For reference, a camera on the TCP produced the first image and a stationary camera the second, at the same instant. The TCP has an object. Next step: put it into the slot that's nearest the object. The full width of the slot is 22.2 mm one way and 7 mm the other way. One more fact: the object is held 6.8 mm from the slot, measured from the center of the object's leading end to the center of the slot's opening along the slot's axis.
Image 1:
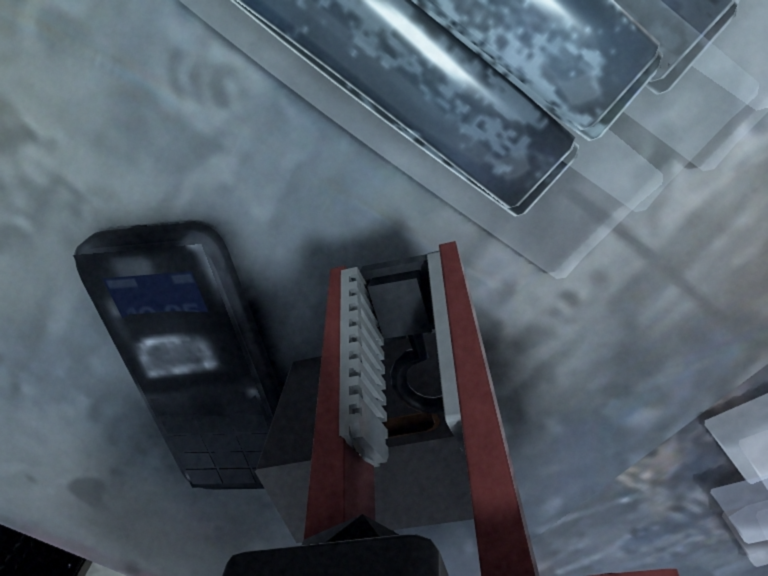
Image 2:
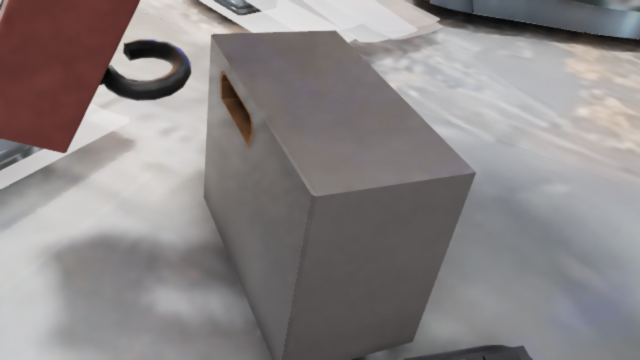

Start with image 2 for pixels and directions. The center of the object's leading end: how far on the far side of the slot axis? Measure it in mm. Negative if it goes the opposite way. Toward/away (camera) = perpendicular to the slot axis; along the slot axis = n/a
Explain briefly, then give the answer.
Image 2: leading end at (190, 62), slot at (235, 107)
Image 1: leading end at (437, 412), slot at (396, 426)
Let g be the gap along the axis, d the offset away from image 2's camera, and s the offset downward in image 2
s ≈ -10.7 mm
In image 2 it looks 9.1 mm out along the axis: 0.96 g + 0.29 d + 0.01 s = 9.1
In image 1 it looks 11.5 mm across the axis (right is positive): 0.98 d - 0.21 s = 11.5
Solving: g = 6.7 mm, d = 9.4 mm
Answer: 9.4
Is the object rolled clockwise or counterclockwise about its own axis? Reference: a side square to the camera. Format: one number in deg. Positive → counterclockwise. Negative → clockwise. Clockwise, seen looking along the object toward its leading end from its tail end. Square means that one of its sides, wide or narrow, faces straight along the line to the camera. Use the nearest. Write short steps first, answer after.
Across its leading end, its midline runs from (190, 55) to (191, 68)
Square to the camera, that would run from (189, 53) to (192, 70)
So it's rolled about 36° clockwise
Answer: -36
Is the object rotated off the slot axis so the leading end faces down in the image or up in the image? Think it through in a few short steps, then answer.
Leading end at (190, 62)
10 mm back along its center line: (146, 68)
If it were straight, that would be at (146, 64)
The difference has a component of 4.5 px down in the image
At about 4.57 px/mm, that's 4.5 / 4.57 = 1.0 mm
Its tail end leans asin(1.0 / 10) = 6° that way, so its leading end points up in the image
Answer: Up
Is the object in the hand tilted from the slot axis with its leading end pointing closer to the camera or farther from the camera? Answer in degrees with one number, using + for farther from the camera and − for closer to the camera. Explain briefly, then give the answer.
Leading end at (190, 62)
10 mm back along its center line: (146, 68)
If it were straight, that would be at (146, 64)
The difference has a component of 0.4 px farther from the camera
At about 0.73 px/mm, that's 0.4 / 0.73 = 0.5 mm
Its tail end leans asin(0.5 / 10) = 3° that way, so its leading end points closer to the camera
Answer: -3
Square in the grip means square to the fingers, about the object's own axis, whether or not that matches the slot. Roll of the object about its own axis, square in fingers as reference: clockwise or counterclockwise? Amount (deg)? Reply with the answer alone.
6° clockwise
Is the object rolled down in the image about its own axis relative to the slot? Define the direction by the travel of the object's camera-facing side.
Yes
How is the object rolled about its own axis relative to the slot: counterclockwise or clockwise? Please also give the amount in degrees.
8° clockwise
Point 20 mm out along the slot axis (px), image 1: (376, 372)
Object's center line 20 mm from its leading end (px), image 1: (419, 347)
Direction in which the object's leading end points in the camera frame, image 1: [0.27, 0.89, 0.36]
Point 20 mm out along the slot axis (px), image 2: (143, 114)
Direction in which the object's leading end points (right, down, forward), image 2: [0.92, -0.21, 0.33]
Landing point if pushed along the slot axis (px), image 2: (219, 60)
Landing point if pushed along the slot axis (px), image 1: (444, 430)
